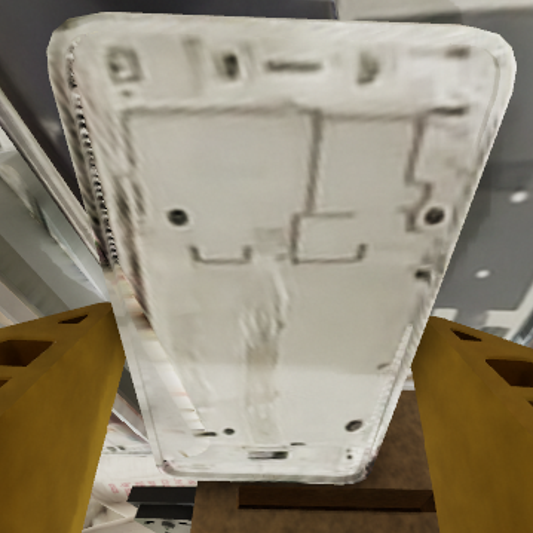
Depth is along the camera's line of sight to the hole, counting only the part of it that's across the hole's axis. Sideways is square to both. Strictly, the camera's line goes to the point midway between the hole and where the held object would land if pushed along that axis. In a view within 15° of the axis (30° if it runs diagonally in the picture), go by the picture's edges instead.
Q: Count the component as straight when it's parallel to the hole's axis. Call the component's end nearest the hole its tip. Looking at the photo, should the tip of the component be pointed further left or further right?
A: It should be pointed further left.
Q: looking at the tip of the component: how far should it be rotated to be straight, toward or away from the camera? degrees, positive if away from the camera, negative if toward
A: +5°
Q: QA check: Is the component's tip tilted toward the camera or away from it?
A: The tip is tilted 5° toward the camera.
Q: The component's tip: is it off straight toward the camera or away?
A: Toward, by 5°.
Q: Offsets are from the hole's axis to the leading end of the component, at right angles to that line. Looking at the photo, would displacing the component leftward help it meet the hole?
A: No
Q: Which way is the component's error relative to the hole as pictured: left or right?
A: Left
